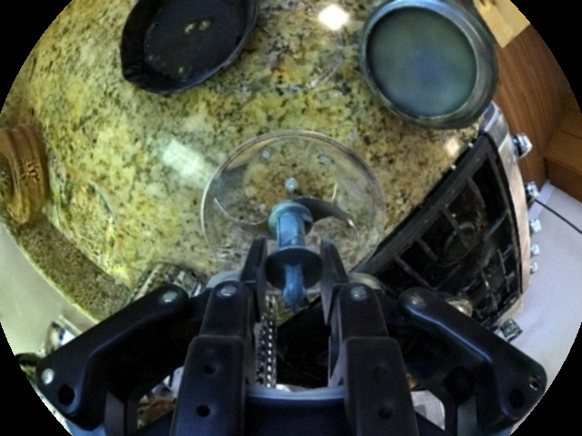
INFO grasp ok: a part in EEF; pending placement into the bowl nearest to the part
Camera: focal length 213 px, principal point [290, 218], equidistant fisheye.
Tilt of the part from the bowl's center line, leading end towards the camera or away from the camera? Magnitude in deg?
Towards, 0.4°
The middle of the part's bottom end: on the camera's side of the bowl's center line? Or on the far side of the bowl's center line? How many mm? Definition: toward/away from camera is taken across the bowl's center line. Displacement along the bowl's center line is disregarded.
Camera's side, 10.9 mm
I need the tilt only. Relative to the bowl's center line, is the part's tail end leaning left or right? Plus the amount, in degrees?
Left, 1.3°
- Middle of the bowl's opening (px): [294, 229]
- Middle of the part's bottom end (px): [290, 216]
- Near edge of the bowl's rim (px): [288, 134]
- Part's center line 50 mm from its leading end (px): [290, 264]
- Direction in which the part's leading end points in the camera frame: [0.00, -0.47, 0.88]
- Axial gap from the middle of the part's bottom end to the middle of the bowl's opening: 0.7 mm
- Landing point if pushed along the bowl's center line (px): [290, 215]
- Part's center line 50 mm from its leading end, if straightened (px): [292, 264]
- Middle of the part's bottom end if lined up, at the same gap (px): [294, 229]
